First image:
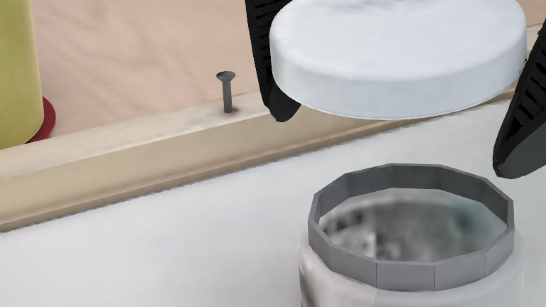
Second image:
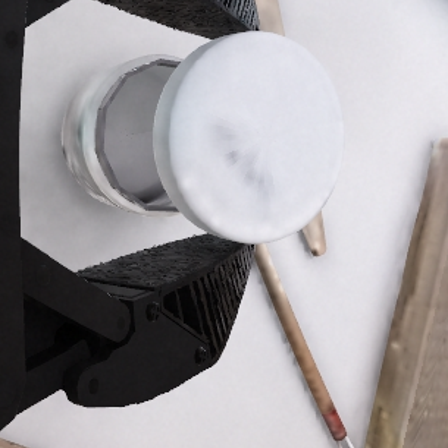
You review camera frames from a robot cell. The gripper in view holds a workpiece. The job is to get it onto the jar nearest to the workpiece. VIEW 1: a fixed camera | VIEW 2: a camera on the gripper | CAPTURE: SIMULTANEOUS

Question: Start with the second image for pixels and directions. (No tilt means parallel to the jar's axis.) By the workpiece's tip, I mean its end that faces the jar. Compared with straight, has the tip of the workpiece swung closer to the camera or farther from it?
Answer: closer

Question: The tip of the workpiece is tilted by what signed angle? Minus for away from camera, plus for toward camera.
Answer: +3.5°

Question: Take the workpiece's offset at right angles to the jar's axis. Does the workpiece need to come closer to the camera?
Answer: Yes.

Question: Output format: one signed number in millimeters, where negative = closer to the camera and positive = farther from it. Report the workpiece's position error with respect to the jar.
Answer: 6
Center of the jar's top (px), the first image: (411,210)
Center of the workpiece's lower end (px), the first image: (397,60)
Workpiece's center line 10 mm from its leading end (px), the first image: (396,21)
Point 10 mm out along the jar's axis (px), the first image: (411,175)
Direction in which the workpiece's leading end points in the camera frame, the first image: [0.09, 0.87, 0.49]
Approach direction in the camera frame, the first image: [0.04, 0.89, 0.45]
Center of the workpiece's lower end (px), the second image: (246,137)
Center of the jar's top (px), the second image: (171,136)
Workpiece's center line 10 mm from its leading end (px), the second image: (265,137)
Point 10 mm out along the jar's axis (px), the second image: (182,136)
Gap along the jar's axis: 44 mm
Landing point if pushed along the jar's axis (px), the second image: (188,137)
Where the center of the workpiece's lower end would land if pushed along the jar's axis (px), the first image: (397,220)

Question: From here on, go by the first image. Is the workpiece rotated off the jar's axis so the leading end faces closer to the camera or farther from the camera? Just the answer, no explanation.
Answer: Farther

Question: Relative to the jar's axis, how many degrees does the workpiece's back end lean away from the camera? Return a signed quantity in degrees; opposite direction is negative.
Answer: -2.7

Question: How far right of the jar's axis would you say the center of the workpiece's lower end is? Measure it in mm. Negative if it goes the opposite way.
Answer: -4
